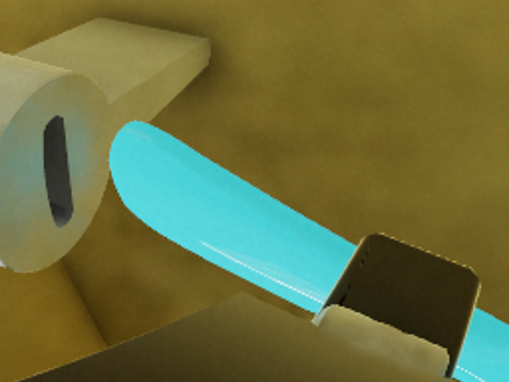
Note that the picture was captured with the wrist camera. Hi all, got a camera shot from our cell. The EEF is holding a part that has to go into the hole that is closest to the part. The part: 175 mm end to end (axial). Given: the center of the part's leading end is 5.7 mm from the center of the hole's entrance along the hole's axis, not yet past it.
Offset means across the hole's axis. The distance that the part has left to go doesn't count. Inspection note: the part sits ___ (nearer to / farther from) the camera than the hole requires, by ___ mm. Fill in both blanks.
Farther from, 12.4 mm
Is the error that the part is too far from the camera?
Yes
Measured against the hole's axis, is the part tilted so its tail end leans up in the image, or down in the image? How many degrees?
10.7 degrees down
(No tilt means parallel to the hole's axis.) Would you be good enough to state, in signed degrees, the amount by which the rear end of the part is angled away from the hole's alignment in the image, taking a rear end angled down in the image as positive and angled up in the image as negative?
+10.7°
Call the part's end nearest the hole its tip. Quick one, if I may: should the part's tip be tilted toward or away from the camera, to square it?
Toward
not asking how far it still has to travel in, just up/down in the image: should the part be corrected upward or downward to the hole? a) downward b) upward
a
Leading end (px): x=115, y=157
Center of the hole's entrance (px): x=57, y=176
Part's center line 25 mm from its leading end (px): x=194, y=204
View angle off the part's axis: 49.8 degrees
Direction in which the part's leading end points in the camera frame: [-0.74, -0.32, 0.59]
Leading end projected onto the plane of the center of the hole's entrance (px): x=96, y=151
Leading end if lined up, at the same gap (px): x=77, y=183
